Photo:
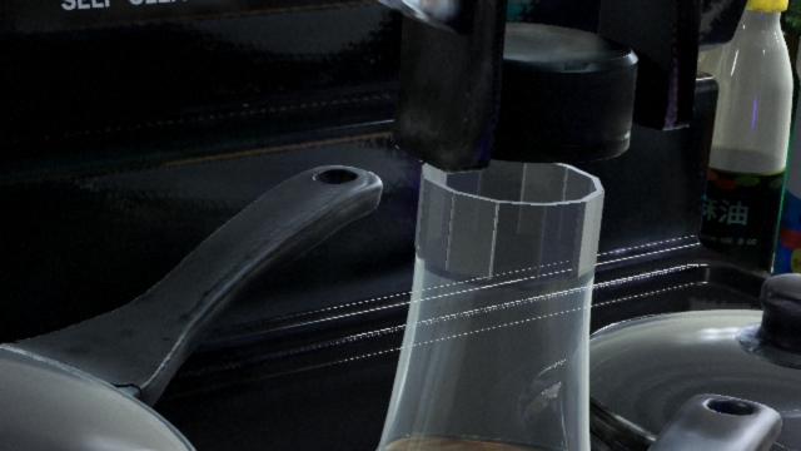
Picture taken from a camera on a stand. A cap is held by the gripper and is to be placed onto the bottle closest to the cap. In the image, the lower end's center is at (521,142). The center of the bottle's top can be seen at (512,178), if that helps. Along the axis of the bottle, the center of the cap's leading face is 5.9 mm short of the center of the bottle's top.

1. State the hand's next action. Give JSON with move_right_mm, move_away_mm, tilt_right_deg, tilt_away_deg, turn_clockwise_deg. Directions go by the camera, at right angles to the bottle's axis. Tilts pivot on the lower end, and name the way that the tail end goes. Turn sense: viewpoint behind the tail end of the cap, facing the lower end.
{"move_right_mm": -0.9, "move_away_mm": -4.4, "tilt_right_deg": 1, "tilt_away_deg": 0, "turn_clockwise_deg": 0}
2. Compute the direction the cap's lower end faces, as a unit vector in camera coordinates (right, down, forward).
[-0.07, 0.95, 0.29]
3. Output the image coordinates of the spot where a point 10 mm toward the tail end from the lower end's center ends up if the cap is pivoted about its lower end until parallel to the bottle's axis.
(526,91)
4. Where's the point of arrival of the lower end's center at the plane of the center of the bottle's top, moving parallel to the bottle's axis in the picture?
(518,172)
